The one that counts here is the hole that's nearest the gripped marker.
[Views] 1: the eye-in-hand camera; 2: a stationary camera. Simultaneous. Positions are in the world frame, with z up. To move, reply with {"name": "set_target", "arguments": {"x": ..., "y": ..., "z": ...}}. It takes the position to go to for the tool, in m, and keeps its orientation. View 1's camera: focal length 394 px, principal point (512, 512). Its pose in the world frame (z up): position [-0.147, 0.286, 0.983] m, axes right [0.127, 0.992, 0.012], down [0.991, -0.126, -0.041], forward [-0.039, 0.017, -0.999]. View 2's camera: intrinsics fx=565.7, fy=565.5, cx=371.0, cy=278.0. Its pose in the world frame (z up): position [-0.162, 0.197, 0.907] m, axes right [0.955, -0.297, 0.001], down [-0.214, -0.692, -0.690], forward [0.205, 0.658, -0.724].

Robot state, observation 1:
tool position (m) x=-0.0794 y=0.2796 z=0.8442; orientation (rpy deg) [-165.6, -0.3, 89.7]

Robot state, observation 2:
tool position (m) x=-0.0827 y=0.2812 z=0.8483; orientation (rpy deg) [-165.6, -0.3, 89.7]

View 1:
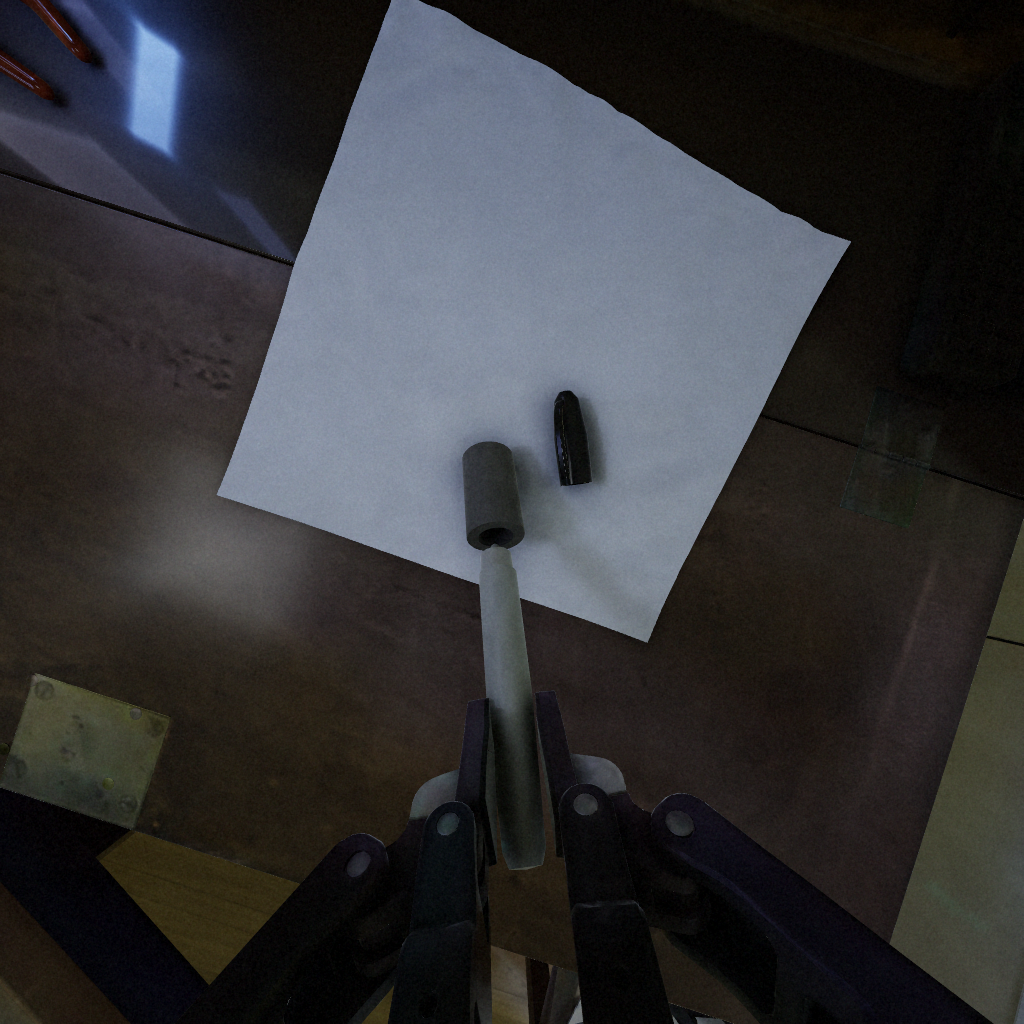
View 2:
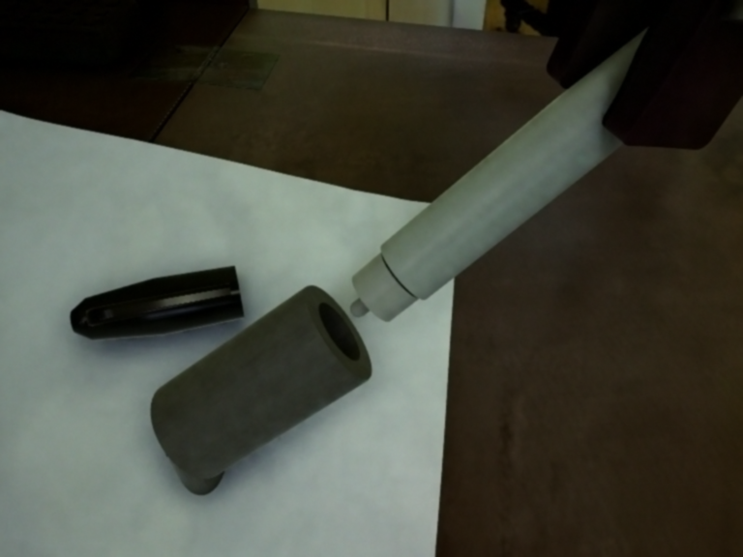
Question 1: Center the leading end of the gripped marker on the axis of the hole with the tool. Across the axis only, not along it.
{"name": "set_target", "arguments": {"x": -0.0807, "y": 0.2819, "z": 0.8451}}

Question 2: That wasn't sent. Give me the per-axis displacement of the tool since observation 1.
x=-0.0033 y=0.0016 z=0.0041
